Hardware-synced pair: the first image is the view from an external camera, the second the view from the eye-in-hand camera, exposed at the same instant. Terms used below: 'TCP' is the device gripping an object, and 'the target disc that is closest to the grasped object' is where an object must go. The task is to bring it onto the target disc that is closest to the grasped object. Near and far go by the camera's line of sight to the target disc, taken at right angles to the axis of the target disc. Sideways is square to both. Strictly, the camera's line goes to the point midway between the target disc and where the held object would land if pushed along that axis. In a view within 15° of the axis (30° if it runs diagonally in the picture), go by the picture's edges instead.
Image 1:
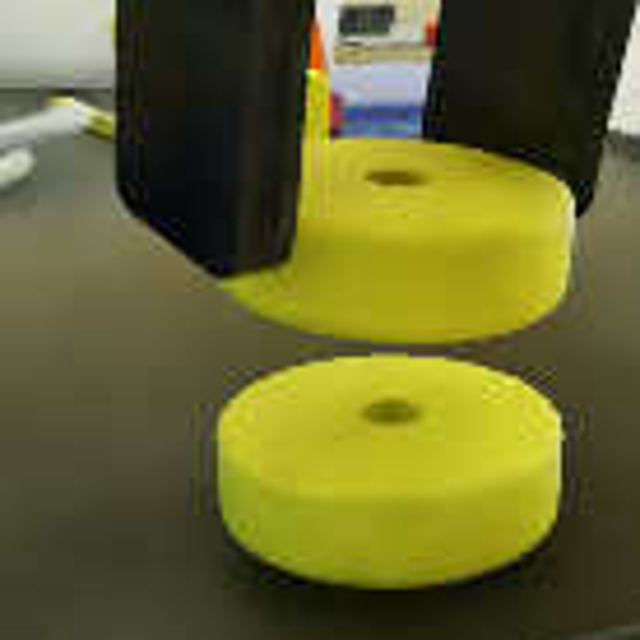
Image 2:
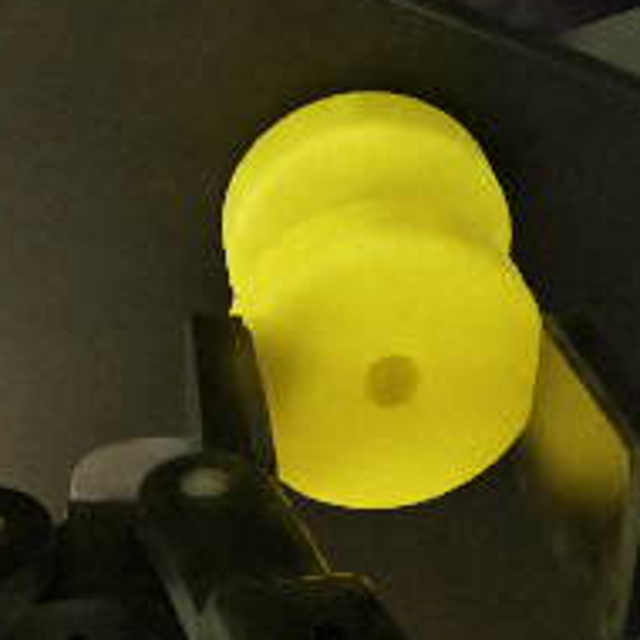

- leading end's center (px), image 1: (391, 278)
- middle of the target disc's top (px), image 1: (391, 411)
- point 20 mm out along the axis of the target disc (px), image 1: (391, 227)
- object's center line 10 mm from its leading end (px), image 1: (396, 185)
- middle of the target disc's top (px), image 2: (373, 256)
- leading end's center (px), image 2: (376, 333)
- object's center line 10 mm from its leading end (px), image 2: (392, 377)
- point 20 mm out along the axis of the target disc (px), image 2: (403, 347)
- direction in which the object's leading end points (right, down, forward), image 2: [-0.03, -0.44, 0.90]
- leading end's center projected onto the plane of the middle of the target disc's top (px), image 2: (357, 272)
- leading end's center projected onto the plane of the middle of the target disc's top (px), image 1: (390, 400)
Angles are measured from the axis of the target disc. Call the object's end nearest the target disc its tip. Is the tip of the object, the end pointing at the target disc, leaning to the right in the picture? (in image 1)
No
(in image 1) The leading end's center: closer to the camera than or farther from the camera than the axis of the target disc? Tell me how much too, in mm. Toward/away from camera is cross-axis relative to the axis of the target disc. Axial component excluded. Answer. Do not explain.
farther, 3 mm
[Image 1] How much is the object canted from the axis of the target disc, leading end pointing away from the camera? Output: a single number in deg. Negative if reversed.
3.5
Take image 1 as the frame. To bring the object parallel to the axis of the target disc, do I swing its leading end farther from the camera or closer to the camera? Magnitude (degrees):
closer, 3.5°
